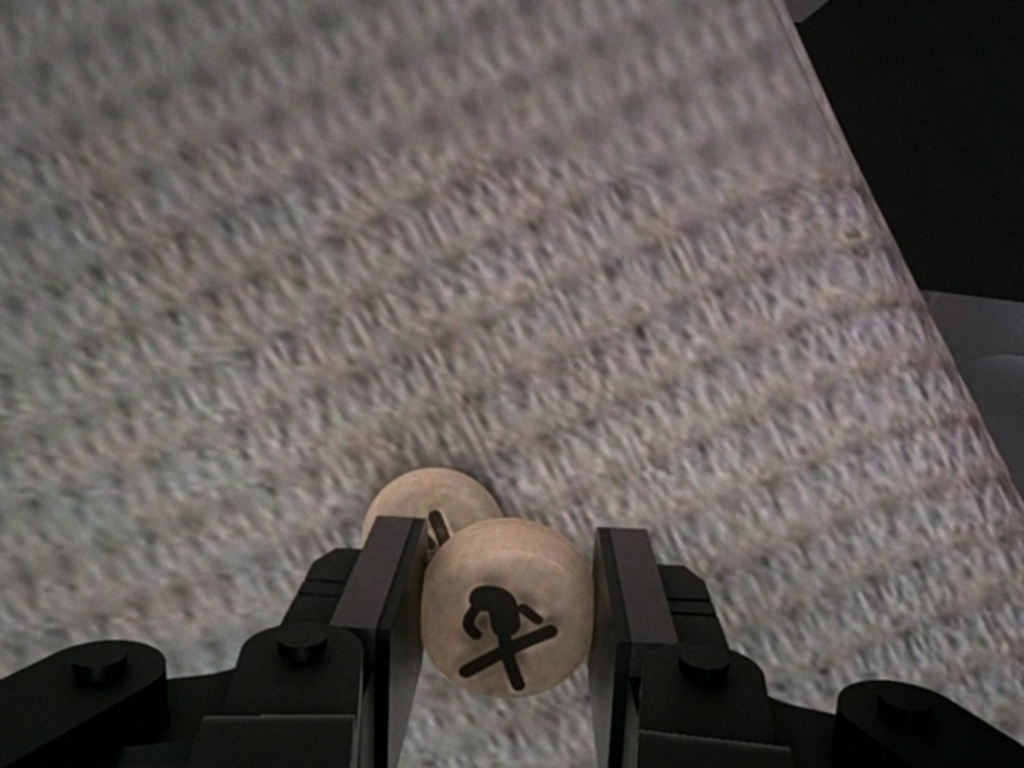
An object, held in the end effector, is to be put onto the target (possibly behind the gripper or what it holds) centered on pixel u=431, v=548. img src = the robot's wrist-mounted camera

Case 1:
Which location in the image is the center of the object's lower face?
(509, 587)
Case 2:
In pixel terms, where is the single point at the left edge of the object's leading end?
(426, 572)
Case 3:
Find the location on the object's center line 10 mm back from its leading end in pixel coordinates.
(506, 627)
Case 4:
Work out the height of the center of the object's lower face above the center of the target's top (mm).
29.6
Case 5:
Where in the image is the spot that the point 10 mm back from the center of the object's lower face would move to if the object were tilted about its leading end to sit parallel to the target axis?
(507, 609)
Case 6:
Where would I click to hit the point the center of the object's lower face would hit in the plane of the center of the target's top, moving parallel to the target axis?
(512, 534)
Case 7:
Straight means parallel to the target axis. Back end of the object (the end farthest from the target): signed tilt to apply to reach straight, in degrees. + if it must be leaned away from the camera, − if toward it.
-15°
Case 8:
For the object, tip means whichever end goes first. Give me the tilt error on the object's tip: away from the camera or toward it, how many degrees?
Toward the camera, 15°
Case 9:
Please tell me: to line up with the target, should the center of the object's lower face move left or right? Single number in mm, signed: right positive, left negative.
-13.0
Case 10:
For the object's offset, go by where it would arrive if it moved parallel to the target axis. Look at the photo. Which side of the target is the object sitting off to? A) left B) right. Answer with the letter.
B
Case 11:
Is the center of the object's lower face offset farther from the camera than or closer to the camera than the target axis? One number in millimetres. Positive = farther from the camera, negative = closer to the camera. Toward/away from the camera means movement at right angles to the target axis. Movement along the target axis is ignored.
-5.2
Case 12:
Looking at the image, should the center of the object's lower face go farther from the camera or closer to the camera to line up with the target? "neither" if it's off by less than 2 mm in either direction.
farther
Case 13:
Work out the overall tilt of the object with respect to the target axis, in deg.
15
